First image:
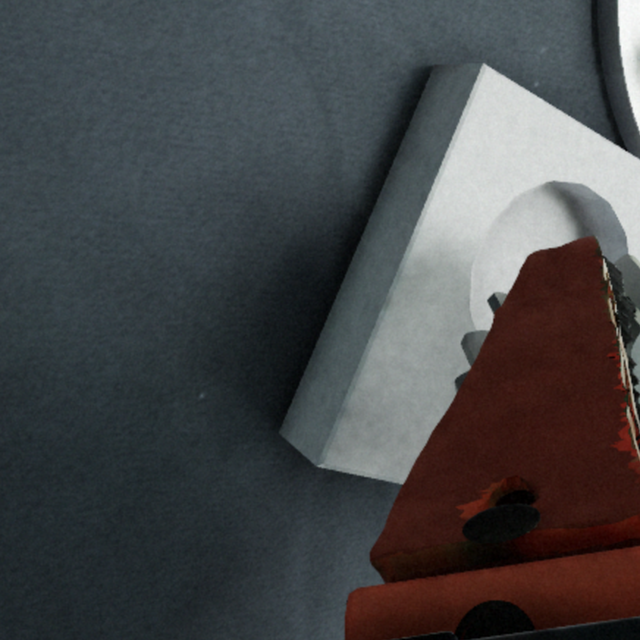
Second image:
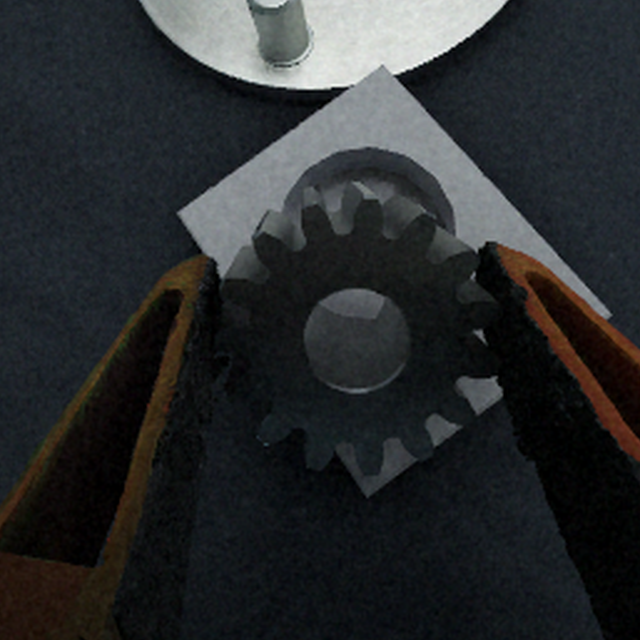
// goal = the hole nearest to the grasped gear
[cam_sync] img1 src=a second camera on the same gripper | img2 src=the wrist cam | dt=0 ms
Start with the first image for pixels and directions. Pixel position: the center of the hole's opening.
(555, 280)

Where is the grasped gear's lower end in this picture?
(572, 356)

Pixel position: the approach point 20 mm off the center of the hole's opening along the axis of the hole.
(617, 298)

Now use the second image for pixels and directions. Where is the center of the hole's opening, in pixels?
(364, 229)

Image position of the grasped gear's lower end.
(343, 293)

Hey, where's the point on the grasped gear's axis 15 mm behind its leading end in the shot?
(350, 318)

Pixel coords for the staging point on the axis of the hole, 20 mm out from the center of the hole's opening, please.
(363, 207)

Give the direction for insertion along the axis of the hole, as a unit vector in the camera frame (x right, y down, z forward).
[0.17, 0.27, 0.95]

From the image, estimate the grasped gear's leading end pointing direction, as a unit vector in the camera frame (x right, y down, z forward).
[0.05, -0.11, 0.99]

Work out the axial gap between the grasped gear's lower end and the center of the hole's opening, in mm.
30.1 mm

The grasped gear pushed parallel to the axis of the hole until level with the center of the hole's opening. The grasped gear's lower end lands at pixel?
(349, 309)

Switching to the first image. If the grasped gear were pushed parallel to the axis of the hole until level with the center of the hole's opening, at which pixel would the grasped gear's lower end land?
(480, 319)

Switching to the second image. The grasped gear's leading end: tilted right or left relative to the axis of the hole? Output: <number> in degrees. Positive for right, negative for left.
-6

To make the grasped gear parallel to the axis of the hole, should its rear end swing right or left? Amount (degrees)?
left, 6 deg

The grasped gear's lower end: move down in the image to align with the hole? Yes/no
no

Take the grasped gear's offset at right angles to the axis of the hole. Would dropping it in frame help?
No

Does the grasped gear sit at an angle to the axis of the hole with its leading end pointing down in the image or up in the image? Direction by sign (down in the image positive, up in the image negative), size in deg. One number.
-23

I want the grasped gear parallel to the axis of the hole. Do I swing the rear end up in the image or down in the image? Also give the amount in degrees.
up, 23 deg

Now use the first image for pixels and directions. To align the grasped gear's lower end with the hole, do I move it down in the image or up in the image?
up

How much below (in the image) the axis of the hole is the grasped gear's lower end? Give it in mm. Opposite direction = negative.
12.7
